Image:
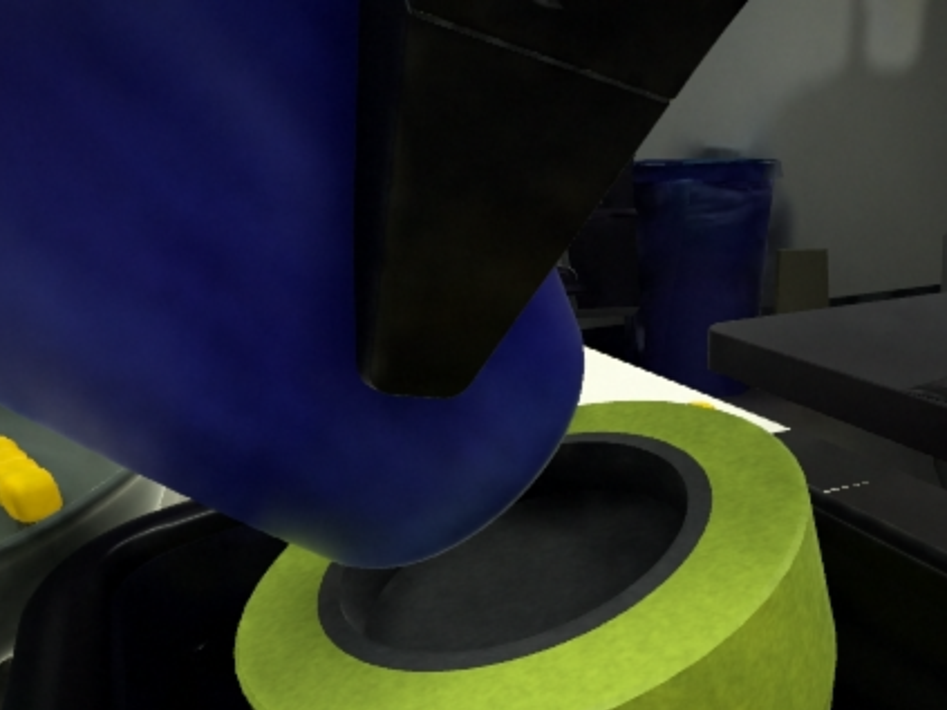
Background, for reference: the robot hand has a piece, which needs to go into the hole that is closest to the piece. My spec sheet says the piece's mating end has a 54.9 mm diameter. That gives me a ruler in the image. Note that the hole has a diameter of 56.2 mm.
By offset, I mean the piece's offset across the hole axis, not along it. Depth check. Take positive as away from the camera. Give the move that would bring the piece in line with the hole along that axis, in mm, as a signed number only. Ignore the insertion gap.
-5.7

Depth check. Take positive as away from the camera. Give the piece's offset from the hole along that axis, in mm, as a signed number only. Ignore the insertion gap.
+5.7

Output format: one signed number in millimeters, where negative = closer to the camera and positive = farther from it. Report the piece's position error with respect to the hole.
5.7

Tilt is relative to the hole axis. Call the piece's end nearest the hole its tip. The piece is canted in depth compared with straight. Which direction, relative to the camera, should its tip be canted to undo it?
Toward the camera

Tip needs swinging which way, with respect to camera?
Toward the camera.

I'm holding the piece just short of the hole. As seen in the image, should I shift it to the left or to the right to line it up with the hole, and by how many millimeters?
To the right, 3.5 mm

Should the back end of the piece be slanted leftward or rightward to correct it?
It should be slanted rightward.

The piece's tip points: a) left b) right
b
